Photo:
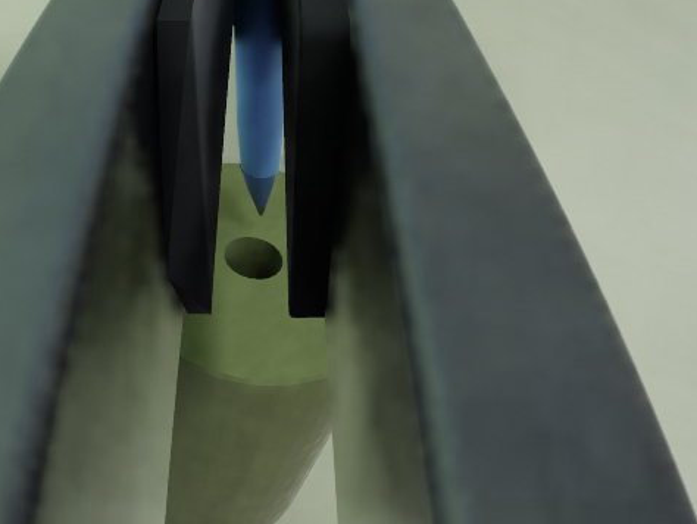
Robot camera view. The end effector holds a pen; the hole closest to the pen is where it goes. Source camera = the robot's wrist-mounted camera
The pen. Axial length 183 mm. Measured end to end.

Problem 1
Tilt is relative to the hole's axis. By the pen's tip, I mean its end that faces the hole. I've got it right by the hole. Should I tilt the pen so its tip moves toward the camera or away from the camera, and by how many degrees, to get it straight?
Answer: Tip away from the camera, 2°
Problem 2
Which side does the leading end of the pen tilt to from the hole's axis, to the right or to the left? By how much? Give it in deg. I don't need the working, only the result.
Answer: 13° right
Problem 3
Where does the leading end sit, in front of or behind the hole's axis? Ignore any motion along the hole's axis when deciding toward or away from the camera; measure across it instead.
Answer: Behind
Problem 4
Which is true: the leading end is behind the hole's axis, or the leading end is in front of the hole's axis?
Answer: Behind
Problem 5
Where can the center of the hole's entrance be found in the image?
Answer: (253, 257)
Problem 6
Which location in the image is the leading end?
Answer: (261, 214)
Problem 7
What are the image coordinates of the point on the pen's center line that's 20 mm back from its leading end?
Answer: (258, 101)
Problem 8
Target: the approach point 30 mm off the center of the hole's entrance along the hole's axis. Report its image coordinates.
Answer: (298, 97)
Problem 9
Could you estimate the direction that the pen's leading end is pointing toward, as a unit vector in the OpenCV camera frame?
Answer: [0.01, 0.88, 0.47]
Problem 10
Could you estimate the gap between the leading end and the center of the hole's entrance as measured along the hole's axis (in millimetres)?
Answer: 4.6
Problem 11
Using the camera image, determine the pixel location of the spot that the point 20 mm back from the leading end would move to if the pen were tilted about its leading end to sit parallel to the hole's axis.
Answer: (289, 109)
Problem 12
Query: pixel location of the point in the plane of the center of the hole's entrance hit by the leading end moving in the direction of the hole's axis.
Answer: (255, 235)
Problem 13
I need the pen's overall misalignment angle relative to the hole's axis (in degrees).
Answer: 13
